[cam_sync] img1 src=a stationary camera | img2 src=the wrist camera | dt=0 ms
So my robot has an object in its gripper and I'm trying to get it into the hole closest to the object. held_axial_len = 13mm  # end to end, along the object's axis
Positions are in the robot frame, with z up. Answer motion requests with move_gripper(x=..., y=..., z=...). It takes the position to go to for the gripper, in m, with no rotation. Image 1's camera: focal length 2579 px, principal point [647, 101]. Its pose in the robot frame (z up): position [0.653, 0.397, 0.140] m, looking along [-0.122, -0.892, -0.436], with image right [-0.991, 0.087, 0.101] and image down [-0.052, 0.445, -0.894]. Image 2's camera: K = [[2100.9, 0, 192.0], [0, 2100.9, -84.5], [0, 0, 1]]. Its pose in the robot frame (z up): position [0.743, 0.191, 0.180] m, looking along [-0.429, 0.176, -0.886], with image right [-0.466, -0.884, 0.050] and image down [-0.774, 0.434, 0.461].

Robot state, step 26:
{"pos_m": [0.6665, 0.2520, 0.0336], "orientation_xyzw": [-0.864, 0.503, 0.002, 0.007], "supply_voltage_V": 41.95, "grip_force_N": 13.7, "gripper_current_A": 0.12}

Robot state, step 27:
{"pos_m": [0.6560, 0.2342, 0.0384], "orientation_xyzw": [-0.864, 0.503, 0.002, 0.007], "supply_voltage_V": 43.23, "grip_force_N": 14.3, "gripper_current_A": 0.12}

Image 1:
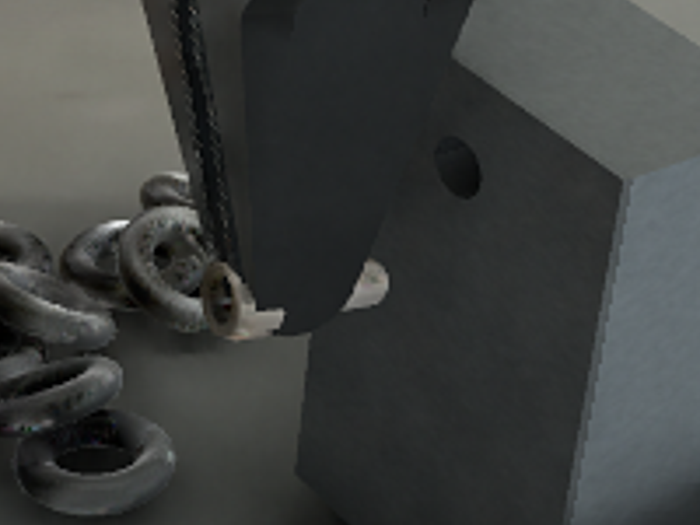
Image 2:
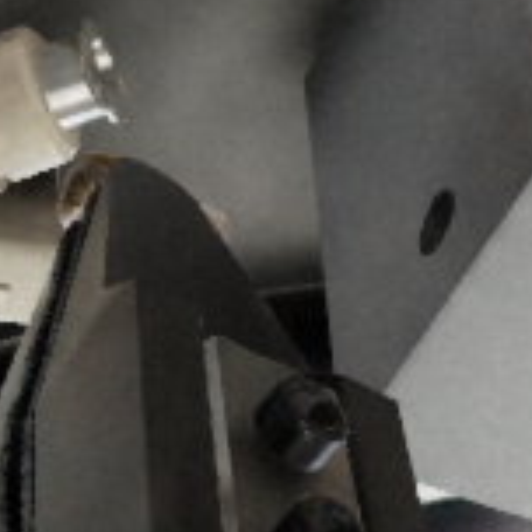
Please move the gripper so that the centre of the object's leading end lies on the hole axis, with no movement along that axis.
move_gripper(x=0.6615, y=0.2270, z=0.0397)
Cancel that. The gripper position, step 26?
[0.6665, 0.2520, 0.0336]
